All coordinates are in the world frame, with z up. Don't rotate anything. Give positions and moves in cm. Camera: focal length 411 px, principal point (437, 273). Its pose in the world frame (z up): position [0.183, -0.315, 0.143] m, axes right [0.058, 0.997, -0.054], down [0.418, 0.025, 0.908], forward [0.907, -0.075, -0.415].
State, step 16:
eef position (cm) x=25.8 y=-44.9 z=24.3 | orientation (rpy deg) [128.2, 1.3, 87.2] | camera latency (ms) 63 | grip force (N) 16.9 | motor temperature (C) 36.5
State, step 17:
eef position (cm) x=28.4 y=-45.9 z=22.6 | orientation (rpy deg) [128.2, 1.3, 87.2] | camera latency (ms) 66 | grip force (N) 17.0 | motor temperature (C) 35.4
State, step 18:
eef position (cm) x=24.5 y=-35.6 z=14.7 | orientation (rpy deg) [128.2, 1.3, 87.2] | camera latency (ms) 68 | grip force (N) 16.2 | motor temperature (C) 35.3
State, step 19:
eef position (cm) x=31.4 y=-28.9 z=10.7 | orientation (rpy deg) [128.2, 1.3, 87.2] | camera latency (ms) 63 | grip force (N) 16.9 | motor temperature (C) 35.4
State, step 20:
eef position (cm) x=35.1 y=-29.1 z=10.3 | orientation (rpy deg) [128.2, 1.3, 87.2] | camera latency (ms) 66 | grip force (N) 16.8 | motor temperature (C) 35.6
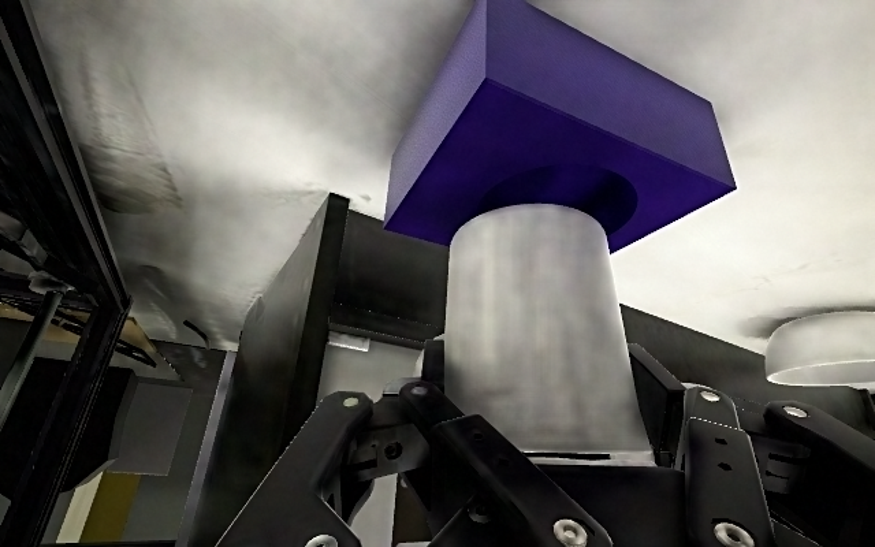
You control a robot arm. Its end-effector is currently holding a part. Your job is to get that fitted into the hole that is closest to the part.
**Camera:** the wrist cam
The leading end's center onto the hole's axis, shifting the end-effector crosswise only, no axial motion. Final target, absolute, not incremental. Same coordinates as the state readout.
x=34.9 y=-27.9 z=10.3
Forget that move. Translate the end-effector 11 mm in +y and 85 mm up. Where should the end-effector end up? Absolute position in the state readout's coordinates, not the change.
x=35.1 y=-28.0 z=18.8
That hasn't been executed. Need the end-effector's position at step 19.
x=31.4 y=-28.9 z=10.7
